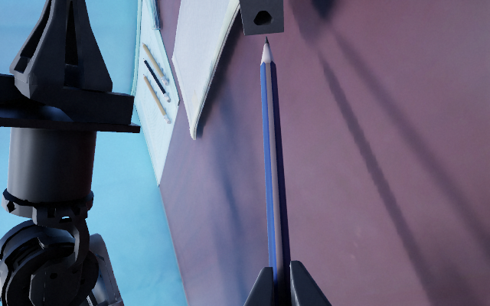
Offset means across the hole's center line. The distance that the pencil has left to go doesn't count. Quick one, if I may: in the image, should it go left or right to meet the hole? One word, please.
left
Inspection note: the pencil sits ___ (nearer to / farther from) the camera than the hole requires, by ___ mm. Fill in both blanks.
Farther from, 8.7 mm
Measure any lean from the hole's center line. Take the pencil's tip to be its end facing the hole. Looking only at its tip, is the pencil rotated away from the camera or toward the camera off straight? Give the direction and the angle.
Away from the camera, 4.6°
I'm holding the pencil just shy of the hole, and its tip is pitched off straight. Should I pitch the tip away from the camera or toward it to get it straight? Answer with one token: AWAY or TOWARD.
TOWARD
